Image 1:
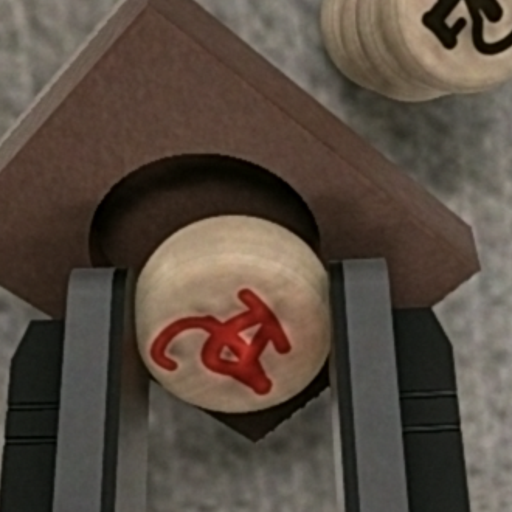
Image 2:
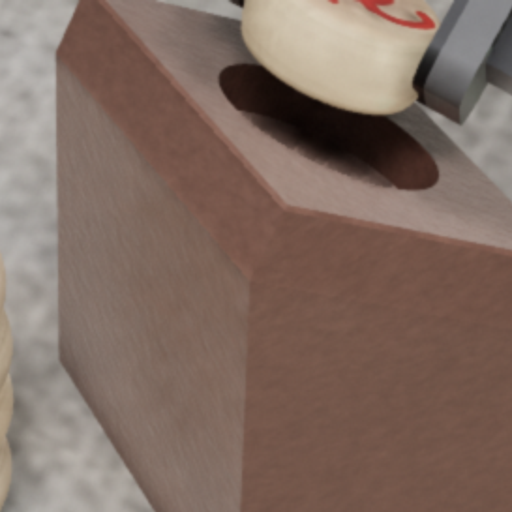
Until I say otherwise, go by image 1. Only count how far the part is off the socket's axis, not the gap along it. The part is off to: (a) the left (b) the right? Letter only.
b
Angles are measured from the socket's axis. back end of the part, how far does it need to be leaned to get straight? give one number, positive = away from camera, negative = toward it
+5°
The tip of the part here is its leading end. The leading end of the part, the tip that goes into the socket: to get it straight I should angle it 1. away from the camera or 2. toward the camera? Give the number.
2
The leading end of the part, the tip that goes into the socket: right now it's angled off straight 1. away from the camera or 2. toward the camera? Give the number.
1
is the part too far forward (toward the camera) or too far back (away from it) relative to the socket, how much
too far back, 1.5 mm
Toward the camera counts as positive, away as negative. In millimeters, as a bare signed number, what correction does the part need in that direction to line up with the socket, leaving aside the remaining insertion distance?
1.5
